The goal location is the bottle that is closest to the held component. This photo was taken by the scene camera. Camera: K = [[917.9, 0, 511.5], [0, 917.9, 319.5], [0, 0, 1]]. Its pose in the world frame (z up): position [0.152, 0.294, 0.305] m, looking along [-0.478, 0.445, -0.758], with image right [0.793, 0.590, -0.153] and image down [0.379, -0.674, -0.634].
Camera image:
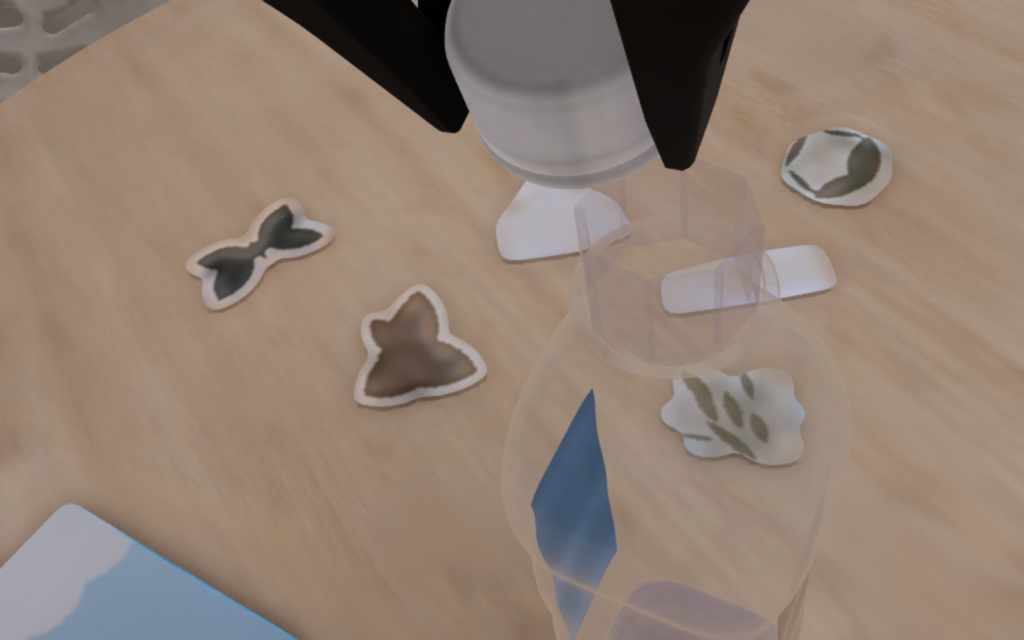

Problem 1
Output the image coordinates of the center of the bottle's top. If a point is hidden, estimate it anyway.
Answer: [666, 216]

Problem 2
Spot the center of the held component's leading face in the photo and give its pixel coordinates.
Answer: [584, 107]

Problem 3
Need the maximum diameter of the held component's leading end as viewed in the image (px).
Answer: 209 px

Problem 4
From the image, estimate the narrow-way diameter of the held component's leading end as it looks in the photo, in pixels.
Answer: 162 px

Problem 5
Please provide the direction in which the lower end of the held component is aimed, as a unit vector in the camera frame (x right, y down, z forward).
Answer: [0.23, 0.43, 0.87]

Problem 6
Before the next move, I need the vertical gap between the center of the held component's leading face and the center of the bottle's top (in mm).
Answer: 6.4 mm

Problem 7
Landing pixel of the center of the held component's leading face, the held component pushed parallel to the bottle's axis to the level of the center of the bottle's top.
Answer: [588, 141]

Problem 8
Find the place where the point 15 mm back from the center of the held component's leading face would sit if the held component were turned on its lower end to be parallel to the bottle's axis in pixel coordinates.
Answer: [574, 20]

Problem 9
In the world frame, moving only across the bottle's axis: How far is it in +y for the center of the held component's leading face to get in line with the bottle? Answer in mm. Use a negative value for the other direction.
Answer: -8.9

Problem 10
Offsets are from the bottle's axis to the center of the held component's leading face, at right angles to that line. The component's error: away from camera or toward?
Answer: Away from the camera.

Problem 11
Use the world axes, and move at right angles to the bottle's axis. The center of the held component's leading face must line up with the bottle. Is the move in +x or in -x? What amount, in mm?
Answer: +x, 19.2 mm

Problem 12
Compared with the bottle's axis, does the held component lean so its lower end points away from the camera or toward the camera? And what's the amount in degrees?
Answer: Away, 13°

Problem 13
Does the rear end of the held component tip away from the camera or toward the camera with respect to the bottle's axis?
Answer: Toward

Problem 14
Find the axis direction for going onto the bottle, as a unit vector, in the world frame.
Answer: [0.00, 0.00, -1.00]

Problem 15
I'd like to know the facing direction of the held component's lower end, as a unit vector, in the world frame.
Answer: [-0.07, 0.23, -0.97]

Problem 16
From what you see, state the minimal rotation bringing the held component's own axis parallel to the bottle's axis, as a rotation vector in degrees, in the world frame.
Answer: [-13, -4, 0]
